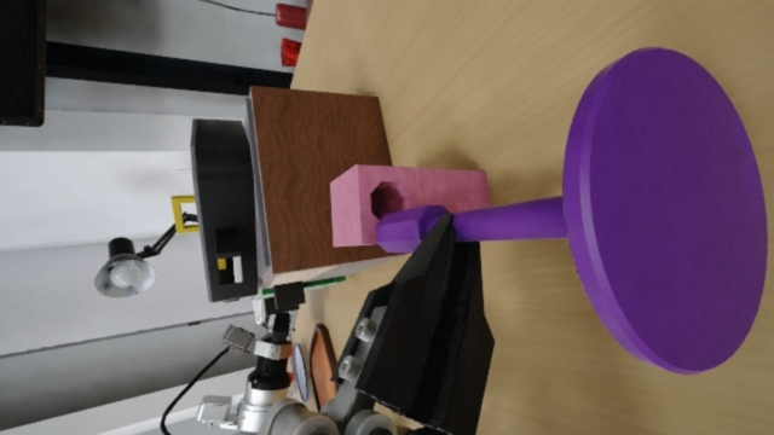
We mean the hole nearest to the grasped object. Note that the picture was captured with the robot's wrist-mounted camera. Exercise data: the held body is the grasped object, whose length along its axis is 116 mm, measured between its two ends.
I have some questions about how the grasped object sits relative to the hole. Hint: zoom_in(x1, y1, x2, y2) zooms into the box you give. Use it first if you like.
zoom_in(310, 130, 500, 320)
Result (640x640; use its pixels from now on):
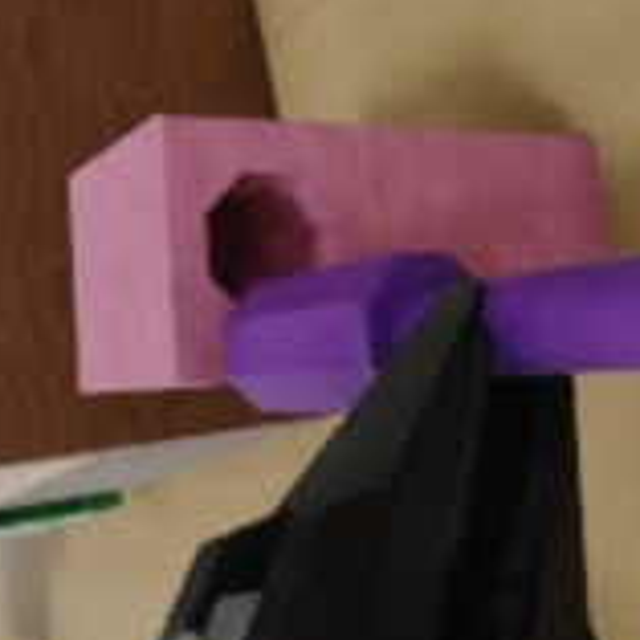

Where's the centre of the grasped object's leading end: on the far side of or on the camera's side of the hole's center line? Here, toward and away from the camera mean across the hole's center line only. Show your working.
Leading end at (279, 346), hole at (274, 245)
Gap along the axis ≈ 2.7 mm
Pushed straight in, it lands at (270, 347)
Its miss has a component of 27.3 px towards the camera
Scale that way ≈ 6.09 px/mm
Offset = 27.3 / 6.09 = 4.5 mm
So: camera's side

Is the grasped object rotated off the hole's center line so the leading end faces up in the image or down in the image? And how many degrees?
1 degree up

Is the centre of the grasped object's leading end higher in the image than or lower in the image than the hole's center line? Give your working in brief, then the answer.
Leading end at (279, 346), hole at (274, 245)
Gap along the axis ≈ 2.7 mm
Pushed straight in, it lands at (270, 347)
Its miss has a component of 98.5 px down in the image
Scale that way ≈ 6.85 px/mm
Offset = 98.5 / 6.85 = 14.4 mm
So: lower
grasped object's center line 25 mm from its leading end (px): (365, 338)
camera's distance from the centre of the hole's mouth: 16.4 cm
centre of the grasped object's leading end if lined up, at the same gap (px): (283, 242)
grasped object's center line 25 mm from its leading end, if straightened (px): (370, 333)
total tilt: 2 degrees
